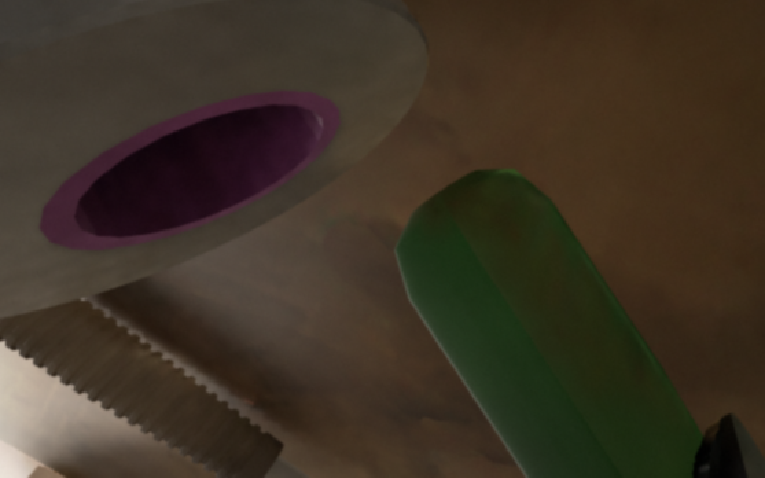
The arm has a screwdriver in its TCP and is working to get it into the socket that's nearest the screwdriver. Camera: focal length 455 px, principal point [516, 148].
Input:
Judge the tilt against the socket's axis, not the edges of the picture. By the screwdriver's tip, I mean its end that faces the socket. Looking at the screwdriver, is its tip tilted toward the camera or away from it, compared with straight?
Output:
toward
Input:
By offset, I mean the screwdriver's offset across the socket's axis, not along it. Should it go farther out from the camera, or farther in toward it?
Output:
Farther in toward the camera, 10.0 mm.
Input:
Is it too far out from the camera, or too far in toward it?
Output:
Too far out from the camera, 10.0 mm.
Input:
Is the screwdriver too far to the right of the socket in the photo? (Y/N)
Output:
Y
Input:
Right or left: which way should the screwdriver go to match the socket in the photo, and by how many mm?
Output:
Left, 22.1 mm
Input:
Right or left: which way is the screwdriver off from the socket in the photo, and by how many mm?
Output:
Right, 22.1 mm
